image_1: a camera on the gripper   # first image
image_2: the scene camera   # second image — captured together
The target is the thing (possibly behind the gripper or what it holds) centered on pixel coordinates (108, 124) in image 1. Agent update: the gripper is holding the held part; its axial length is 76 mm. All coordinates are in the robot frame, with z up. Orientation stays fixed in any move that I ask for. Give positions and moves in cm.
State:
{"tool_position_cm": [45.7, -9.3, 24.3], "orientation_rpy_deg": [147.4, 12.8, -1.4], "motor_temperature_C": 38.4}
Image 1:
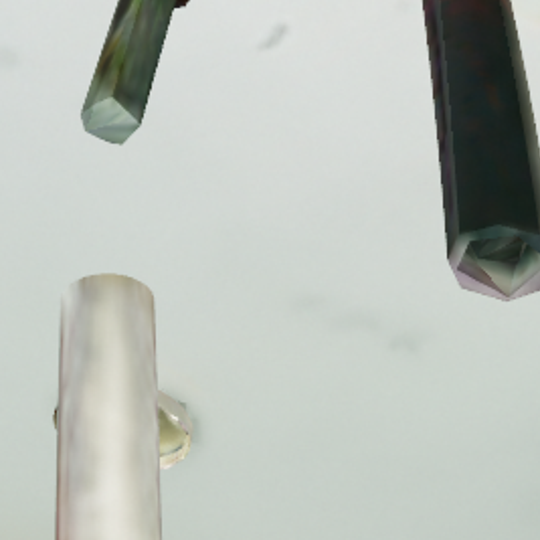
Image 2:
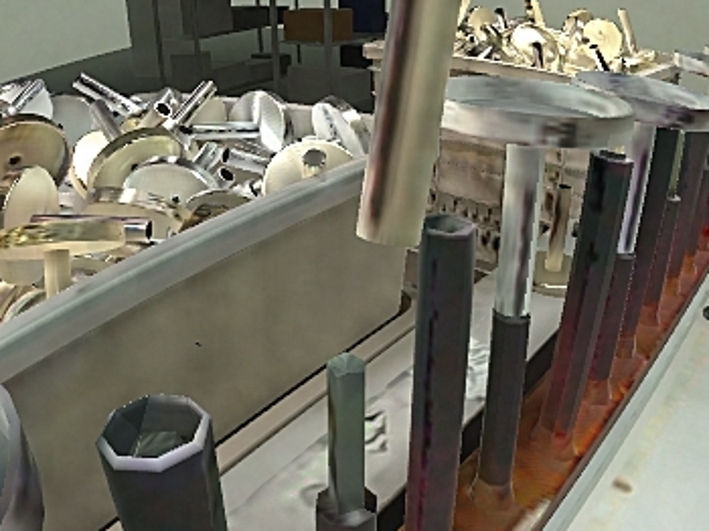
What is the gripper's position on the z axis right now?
24.3
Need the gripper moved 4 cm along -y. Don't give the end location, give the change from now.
[0.0, -4.0, 0.0]
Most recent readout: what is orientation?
[147.4, 12.8, -1.4]
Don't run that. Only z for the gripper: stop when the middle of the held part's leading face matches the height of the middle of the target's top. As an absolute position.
[45.7, -9.3, 21.6]
